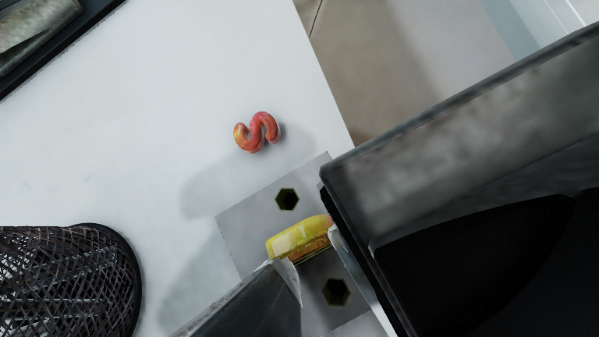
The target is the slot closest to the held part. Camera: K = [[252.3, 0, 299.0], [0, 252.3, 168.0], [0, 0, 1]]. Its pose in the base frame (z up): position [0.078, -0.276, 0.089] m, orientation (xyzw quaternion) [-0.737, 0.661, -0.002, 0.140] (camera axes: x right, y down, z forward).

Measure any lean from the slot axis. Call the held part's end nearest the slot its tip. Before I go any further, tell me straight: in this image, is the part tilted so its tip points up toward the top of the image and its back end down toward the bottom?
No
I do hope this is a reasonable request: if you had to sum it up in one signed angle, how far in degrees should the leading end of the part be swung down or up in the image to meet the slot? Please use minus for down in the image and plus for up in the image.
+11°
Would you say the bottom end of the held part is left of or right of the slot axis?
Right
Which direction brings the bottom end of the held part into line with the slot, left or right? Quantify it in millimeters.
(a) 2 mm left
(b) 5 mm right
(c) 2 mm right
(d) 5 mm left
a
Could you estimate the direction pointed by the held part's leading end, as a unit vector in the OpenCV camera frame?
[0.34, 0.38, 0.86]
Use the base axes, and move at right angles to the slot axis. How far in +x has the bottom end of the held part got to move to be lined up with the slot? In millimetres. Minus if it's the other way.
0
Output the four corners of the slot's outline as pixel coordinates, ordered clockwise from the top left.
[275, 247], [332, 215], [346, 238], [287, 271]
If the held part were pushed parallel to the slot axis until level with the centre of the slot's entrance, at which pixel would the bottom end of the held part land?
[314, 242]
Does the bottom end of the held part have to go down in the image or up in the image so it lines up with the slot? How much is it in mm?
0 mm
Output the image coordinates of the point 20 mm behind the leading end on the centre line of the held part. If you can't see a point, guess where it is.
[295, 234]
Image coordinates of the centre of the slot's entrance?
[310, 243]
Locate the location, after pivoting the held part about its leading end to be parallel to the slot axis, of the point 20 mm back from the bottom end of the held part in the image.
[305, 247]
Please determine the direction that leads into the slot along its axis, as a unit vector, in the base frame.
[0.00, 0.00, -1.00]
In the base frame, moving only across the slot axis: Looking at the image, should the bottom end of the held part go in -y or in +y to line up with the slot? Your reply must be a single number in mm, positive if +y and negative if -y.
+2
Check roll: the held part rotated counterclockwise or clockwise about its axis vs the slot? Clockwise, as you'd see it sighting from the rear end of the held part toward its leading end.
Clockwise
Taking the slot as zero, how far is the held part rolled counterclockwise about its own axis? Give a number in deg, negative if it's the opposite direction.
-2
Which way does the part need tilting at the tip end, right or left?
Left
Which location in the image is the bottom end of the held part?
[313, 242]
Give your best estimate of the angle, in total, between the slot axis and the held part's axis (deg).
15 deg
